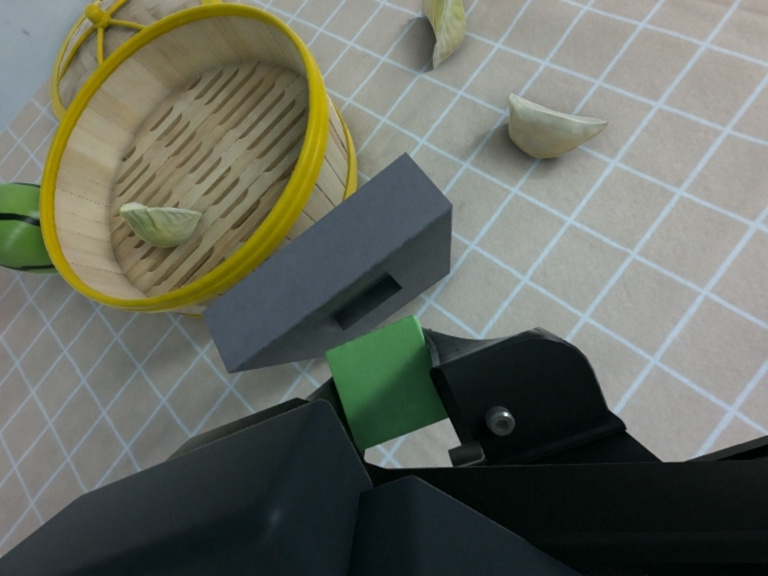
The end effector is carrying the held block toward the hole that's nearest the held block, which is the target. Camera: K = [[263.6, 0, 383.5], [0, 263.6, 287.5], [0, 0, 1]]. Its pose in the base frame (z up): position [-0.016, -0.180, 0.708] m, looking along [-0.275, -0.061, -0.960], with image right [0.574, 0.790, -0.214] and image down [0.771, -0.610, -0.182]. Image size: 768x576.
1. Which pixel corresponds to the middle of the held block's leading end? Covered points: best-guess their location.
x=377, y=333
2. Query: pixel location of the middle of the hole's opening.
x=360, y=306
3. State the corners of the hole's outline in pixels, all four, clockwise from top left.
x=305, y=331, x=386, y=270, x=403, y=288, x=342, y=331
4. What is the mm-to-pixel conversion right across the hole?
2.2
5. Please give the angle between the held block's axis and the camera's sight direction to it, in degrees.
86
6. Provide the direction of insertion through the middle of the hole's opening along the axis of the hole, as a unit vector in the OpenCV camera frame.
[-0.55, -0.79, 0.27]
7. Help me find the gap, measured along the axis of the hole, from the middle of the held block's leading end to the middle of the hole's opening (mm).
15.6
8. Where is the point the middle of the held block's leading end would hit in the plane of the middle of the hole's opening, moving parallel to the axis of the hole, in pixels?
x=357, y=302
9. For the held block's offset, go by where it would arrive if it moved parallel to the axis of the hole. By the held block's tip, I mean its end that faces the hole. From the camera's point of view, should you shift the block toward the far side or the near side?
The far side
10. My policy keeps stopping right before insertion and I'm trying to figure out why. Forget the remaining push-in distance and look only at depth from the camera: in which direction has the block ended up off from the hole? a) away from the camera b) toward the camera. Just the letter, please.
b
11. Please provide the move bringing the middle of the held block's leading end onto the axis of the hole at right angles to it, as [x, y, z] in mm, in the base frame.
[0.0, -1.3, -8.9]
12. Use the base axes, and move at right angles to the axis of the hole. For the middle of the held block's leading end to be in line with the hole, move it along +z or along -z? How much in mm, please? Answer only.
8.9 mm -z
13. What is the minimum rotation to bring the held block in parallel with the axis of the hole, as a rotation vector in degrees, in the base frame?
[0, -2, 12]
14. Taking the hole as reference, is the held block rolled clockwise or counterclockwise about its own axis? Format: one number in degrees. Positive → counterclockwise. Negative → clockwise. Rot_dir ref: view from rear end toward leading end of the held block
-2
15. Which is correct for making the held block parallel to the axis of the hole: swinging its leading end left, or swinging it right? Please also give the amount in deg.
12 deg left
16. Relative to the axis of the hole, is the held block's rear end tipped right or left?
left
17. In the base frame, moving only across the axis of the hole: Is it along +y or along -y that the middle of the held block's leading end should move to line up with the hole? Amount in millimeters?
1.3 mm -y
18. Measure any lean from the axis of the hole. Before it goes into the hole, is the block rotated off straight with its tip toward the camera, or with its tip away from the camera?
It's rotated with its tip toward the camera.
